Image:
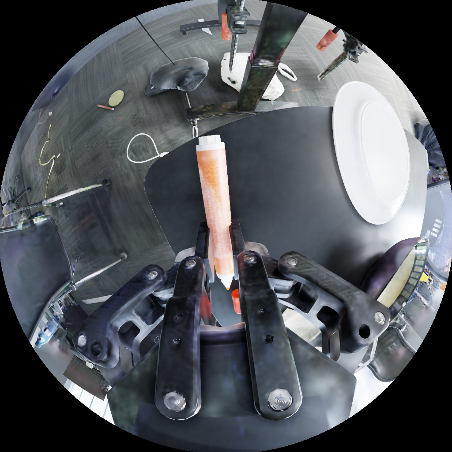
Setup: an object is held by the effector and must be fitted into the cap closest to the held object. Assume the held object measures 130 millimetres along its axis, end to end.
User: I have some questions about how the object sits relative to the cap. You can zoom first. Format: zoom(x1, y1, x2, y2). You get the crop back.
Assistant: zoom(190, 230, 290, 330)
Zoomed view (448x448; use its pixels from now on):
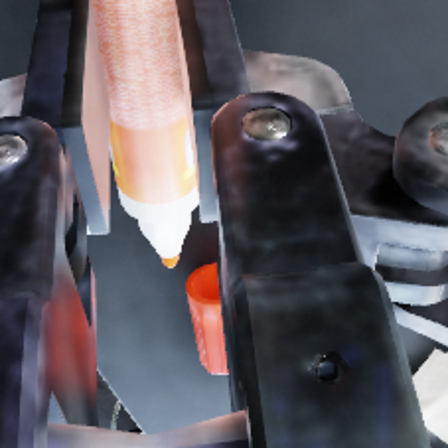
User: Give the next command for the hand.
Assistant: Swing the object's tail end 14° away from the camera, pivoting on its leading end. Shift the object 9.7 mm right and 3.5 mm away from the camera. Then push it straight in.
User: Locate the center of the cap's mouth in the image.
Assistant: (217, 282)
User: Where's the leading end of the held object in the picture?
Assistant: (171, 266)
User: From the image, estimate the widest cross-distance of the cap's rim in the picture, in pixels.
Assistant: 49 px
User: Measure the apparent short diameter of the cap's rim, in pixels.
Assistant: 32 px
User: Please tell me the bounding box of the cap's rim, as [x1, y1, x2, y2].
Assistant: [192, 266, 241, 299]
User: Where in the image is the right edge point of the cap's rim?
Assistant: (241, 279)
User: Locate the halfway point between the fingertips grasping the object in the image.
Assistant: (138, 7)
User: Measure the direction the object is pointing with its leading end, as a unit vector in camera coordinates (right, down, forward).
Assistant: [0.09, 0.85, 0.53]
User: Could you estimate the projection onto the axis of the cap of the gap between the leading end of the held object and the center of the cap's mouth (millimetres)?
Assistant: 9.5 mm
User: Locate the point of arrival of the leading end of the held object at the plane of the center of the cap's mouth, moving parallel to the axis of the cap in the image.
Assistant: (175, 297)
